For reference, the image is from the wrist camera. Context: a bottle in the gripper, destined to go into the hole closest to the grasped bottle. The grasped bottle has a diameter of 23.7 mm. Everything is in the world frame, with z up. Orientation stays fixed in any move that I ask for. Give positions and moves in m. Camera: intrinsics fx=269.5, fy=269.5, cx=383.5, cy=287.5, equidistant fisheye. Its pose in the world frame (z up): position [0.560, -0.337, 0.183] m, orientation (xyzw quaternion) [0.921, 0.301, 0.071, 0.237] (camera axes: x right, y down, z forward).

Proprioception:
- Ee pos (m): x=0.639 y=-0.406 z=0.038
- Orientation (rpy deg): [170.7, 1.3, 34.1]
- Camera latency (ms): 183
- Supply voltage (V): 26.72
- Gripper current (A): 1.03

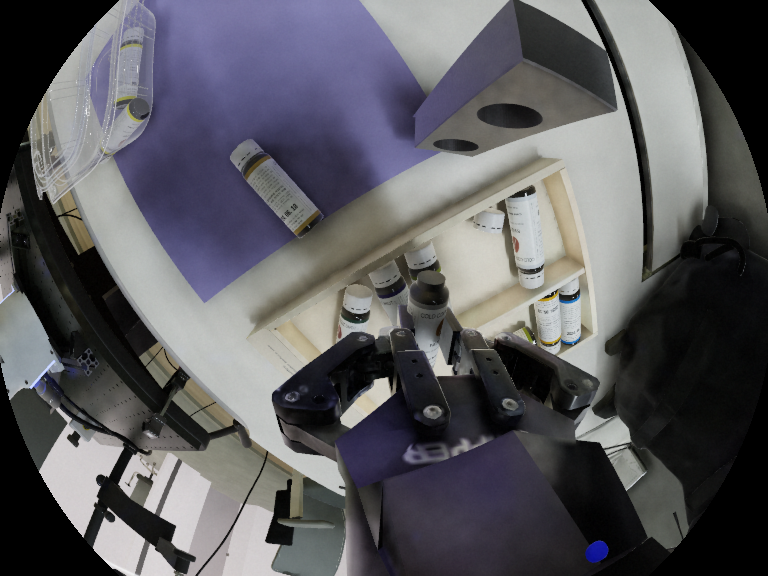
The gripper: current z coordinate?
0.038
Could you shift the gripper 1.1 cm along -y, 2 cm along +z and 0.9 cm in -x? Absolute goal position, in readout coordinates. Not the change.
x=0.630 y=-0.417 z=0.058
